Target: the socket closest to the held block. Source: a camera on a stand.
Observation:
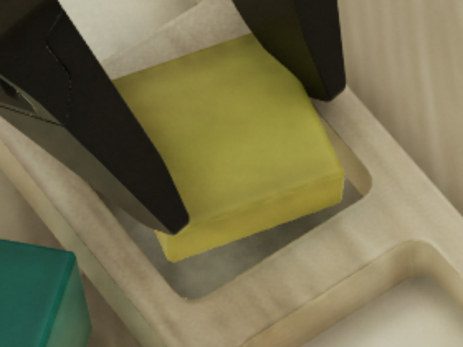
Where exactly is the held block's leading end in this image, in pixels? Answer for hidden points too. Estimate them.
(221, 158)
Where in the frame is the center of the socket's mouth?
(220, 167)
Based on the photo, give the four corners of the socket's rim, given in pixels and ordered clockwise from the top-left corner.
(60, 149), (252, 34), (382, 185), (186, 307)
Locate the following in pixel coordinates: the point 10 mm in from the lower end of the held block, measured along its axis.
(222, 129)
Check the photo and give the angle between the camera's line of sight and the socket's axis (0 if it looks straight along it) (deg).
34
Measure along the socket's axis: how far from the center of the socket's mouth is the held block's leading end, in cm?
0.4 cm
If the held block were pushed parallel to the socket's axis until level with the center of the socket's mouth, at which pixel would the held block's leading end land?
(223, 170)
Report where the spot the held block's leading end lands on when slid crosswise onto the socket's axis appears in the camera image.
(218, 156)
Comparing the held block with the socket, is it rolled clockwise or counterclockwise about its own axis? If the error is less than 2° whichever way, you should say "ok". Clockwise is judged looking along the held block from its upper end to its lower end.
clockwise
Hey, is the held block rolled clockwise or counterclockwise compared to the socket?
clockwise
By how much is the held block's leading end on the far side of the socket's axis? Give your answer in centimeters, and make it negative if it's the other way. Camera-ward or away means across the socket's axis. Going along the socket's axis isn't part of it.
-0.1
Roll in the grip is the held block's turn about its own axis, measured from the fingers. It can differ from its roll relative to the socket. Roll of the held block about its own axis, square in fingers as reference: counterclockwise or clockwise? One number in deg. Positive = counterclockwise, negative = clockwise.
-22
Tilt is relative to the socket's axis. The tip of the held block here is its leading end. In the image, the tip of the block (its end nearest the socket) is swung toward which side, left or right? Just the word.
left
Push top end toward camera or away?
away
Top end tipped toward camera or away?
toward
